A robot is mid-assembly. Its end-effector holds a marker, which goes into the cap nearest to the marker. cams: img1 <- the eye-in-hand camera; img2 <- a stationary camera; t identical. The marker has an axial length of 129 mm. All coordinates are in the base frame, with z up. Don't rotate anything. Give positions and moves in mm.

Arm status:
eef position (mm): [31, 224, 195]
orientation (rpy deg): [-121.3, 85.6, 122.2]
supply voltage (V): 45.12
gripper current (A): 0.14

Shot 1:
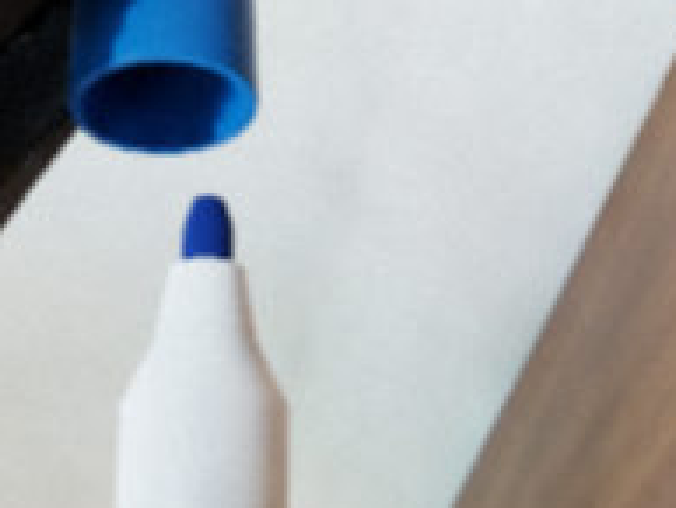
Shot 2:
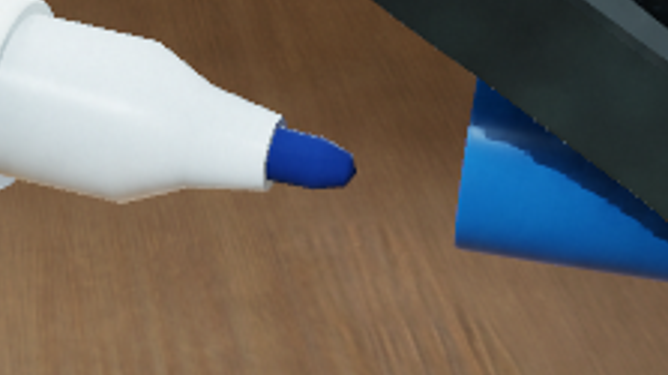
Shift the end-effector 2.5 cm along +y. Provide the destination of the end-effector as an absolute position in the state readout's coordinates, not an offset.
[31, 249, 195]
